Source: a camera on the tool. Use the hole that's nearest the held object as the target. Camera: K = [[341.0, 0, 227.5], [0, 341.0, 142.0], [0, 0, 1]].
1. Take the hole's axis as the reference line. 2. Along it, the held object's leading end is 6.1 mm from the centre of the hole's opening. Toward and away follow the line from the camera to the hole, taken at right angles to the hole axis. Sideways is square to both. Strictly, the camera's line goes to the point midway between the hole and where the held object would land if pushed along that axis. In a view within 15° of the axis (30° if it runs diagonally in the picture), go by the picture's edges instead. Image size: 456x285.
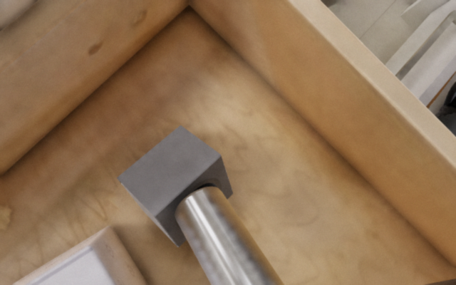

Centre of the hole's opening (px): (199,203)
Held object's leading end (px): (197,202)
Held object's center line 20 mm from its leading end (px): (217,235)
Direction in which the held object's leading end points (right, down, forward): [-0.51, -0.67, 0.54]
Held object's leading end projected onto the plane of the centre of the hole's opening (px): (189,195)
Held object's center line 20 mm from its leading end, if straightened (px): (225,227)
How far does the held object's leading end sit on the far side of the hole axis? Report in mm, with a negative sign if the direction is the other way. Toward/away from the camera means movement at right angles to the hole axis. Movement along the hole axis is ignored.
-13.2
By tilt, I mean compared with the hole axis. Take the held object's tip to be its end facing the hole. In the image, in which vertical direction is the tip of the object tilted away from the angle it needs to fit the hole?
Up
